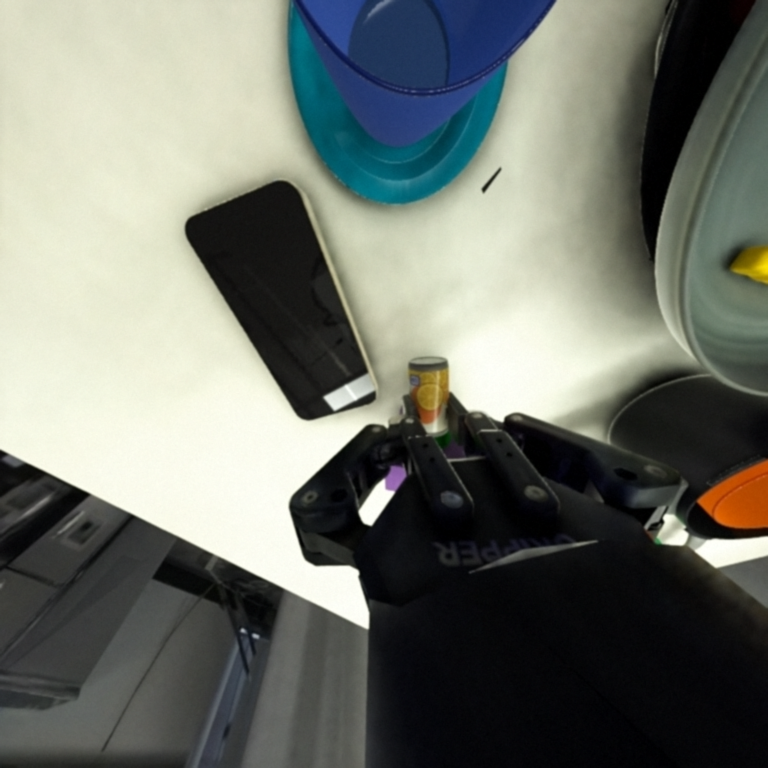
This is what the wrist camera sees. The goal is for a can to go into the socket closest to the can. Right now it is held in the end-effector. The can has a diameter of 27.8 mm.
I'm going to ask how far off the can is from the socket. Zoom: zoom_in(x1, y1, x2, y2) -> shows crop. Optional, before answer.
zoom_in(370, 340, 500, 470)
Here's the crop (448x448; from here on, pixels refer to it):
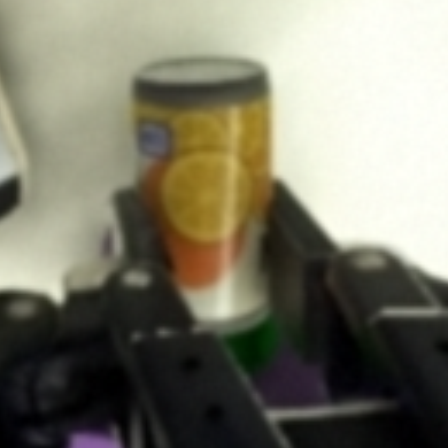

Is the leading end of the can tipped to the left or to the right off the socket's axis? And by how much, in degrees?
Right, 4°

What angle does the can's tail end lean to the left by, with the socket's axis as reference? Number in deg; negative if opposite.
4

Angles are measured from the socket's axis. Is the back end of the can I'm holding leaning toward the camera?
No.

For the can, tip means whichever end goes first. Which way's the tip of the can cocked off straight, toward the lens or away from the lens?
Toward

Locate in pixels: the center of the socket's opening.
(202, 327)

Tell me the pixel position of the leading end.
(204, 304)

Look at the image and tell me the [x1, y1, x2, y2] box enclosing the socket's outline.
[136, 285, 270, 375]

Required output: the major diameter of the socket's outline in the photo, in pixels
134 px

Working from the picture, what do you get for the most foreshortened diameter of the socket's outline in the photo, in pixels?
89 px

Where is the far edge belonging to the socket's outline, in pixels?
(205, 285)

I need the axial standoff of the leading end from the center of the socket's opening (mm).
7 mm

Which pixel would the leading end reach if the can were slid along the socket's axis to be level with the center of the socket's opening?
(203, 327)

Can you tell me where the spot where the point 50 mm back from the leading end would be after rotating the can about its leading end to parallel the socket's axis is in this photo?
(218, 91)
